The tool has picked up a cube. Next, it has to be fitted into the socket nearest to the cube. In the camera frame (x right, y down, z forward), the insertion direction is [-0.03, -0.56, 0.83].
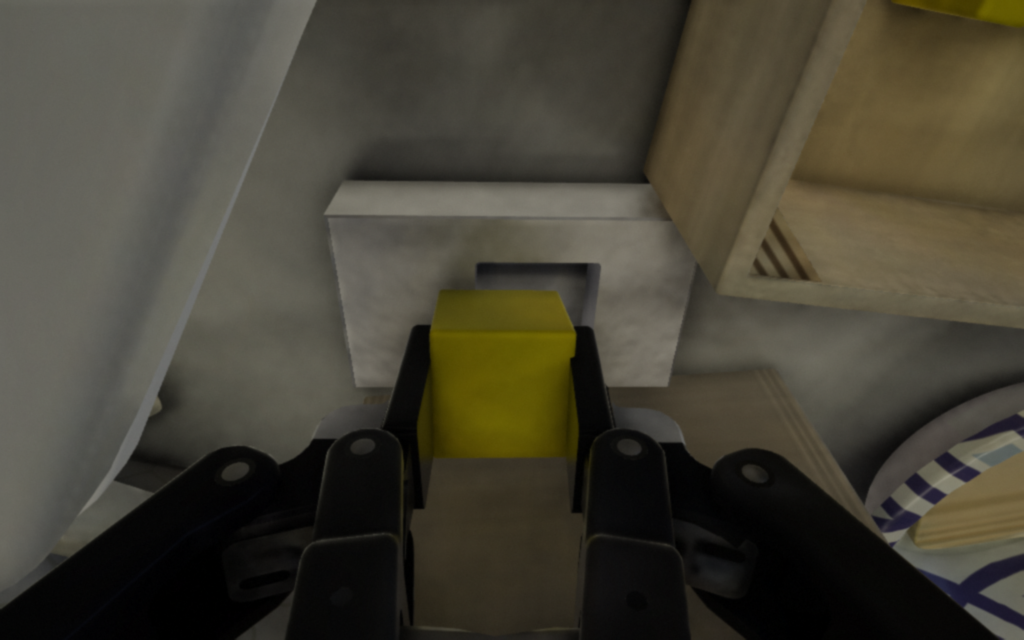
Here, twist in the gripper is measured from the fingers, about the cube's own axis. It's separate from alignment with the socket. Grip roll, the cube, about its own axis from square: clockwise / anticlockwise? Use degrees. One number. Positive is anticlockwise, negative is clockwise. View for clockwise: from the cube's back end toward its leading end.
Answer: -1
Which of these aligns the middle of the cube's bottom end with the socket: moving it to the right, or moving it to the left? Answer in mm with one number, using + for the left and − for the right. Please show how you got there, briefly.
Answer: Leading end at (497, 344), socket at (535, 315)
Gap along the axis ≈ 6.0 mm
Pushed straight in, it lands at (497, 331)
Its miss has a component of 39.0 px to the left
Scale that way ≈ 3.76 px/mm
Offset = 39.0 / 3.76 = 10.4 mm
=> -10.4
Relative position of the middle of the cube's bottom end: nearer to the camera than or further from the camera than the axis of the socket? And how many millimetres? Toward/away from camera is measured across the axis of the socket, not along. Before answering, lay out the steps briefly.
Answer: Leading end at (497, 344), socket at (535, 315)
Gap along the axis ≈ 6.0 mm
Pushed straight in, it lands at (497, 331)
Its miss has a component of 13.2 px further from the camera
Scale that way ≈ 3.1 px/mm
Offset = 13.2 / 3.1 = 4.3 mm
=> Further, 4.3 mm
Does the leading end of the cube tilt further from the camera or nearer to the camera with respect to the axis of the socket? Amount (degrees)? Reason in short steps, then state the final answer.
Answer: Leading end at (497, 344)
30 mm back along its center line: (502, 397)
If it were straight, that would be at (498, 426)
The difference has a component of 25.6 px nearer to the camera
At about 3.45 px/mm, that's 25.6 / 3.45 = 7.4 mm
Its back end leans asin(7.4 / 30) = 14° that way, so its leading end points further from the camera
=> Further, 14 degrees
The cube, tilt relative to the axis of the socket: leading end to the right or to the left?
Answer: Left
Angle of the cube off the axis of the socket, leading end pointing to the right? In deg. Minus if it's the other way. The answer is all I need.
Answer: -2
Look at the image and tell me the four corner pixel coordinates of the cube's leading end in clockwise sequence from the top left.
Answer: (438, 288), (558, 289), (552, 396), (440, 396)
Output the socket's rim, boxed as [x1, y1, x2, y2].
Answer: [474, 262, 601, 362]
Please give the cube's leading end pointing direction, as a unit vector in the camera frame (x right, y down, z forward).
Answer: [-0.06, -0.34, 0.94]
